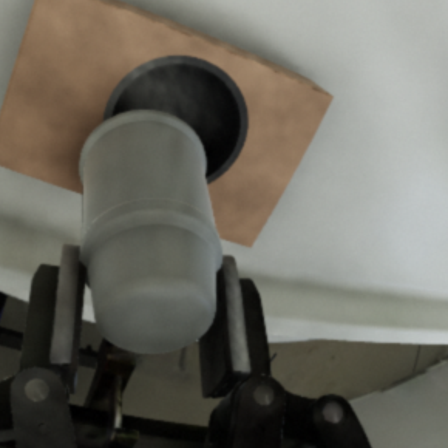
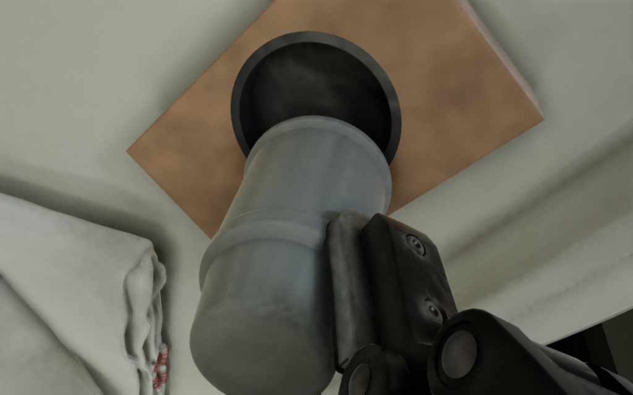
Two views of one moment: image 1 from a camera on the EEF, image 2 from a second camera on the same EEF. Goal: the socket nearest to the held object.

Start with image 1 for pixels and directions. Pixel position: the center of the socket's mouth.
[176, 127]
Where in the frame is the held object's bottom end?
[142, 165]
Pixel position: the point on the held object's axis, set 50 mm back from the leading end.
[151, 263]
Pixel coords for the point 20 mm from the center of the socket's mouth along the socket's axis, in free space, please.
[183, 149]
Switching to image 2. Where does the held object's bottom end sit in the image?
[317, 183]
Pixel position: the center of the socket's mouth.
[312, 122]
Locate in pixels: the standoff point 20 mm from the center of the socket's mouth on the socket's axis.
[293, 146]
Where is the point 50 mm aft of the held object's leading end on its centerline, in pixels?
[283, 290]
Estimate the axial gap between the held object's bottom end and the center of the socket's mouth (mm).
9 mm
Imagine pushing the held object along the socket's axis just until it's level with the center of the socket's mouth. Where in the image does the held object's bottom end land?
[324, 171]
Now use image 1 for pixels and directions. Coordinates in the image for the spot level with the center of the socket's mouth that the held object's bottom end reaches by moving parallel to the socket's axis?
[141, 155]
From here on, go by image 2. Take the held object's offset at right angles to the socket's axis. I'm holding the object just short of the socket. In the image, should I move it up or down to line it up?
up
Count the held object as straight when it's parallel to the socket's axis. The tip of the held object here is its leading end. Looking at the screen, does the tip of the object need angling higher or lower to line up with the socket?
Lower
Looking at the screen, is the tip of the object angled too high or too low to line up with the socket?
Too high
